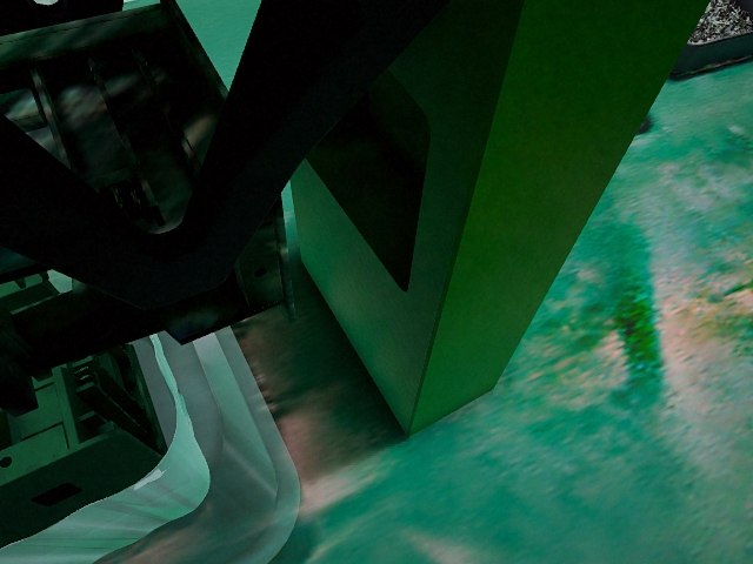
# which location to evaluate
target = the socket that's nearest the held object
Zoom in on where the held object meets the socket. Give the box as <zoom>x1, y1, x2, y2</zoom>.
<zoom>70, 0, 520, 450</zoom>
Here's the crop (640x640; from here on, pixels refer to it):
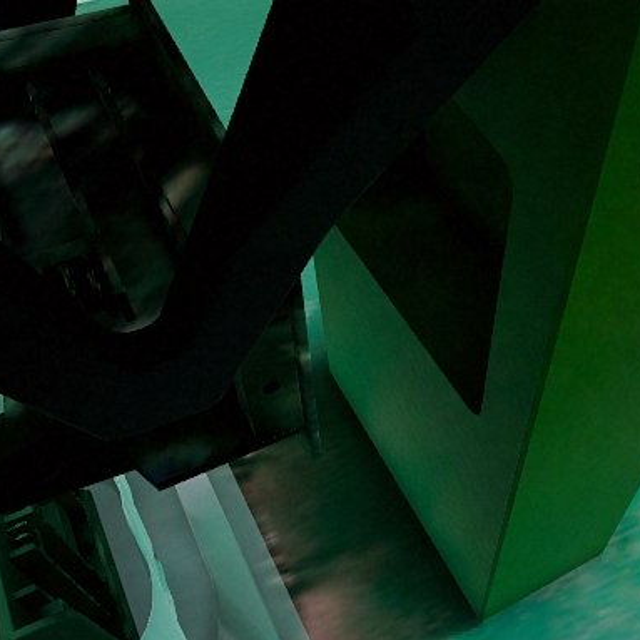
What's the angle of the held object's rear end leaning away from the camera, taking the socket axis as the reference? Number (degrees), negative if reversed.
-1
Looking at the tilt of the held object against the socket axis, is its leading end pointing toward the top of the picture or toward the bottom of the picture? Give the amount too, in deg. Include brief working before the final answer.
Leading end at (235, 240)
20 mm back along its center line: (106, 282)
If it were straight, that would be at (108, 286)
The difference has a component of 4.5 px toward the top of the picture
At about 7.08 px/mm, that's 4.5 / 7.08 = 0.6 mm
Its rear end leans asin(0.6 / 20) = 2° that way, so its leading end points toward the bottom of the picture
So: 2 degrees down
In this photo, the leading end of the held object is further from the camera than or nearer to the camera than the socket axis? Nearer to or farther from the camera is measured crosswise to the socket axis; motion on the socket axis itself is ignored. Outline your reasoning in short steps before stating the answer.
Leading end at (235, 240), socket at (389, 188)
Gap along the axis ≈ 25.0 mm
Pushed straight in, it lands at (378, 189)
Its miss has a component of 10.4 px further from the camera
Scale that way ≈ 2.04 px/mm
Offset = 10.4 / 2.04 = 5.1 mm
So: further
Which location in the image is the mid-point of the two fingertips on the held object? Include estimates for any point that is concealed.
(76, 247)
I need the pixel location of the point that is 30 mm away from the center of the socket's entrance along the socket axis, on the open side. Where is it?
(209, 253)
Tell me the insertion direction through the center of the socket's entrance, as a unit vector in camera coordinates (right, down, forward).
[0.87, -0.40, 0.29]
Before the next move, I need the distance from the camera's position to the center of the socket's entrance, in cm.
12.7 cm
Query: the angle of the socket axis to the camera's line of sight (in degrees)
70
